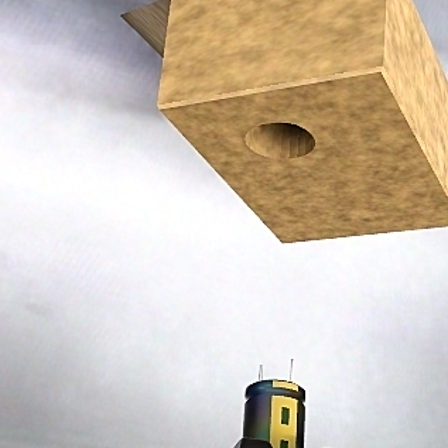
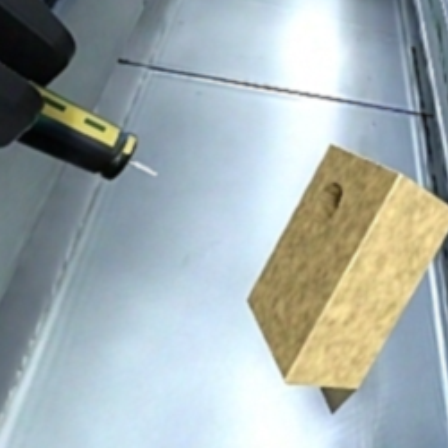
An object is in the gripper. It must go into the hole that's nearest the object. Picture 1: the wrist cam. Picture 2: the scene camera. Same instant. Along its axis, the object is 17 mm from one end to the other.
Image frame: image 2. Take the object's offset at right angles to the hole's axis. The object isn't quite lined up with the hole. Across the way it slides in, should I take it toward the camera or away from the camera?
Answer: toward
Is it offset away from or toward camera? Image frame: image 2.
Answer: Away
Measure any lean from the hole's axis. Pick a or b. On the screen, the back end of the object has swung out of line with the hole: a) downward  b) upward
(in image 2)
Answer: b
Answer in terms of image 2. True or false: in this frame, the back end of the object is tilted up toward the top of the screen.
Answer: True
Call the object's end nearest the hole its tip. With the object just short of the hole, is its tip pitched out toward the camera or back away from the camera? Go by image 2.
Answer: Back away from the camera
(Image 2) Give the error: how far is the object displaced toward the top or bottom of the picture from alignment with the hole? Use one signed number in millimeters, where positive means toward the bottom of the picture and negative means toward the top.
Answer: +8 mm
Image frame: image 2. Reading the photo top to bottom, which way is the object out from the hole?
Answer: Toward the bottom
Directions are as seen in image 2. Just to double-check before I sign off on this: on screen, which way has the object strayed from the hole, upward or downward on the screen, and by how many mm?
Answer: Downward, 8 mm
